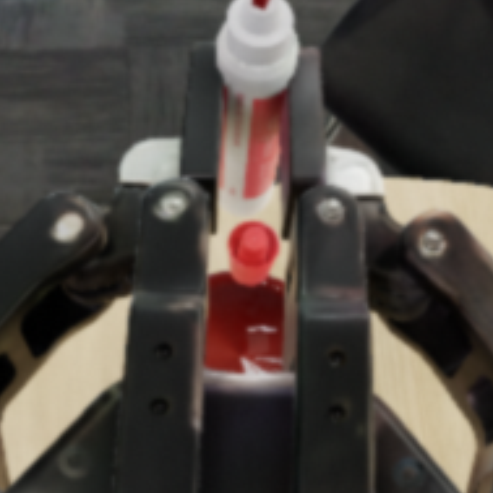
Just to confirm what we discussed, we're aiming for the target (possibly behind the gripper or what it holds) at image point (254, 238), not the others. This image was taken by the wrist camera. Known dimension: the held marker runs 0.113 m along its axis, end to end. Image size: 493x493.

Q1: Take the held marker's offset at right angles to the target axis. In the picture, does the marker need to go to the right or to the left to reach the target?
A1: It needs to go to the right.

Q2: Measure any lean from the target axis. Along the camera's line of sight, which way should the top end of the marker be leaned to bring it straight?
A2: Away from the camera

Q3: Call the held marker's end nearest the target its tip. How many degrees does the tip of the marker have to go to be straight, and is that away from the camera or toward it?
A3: 9°, toward the camera
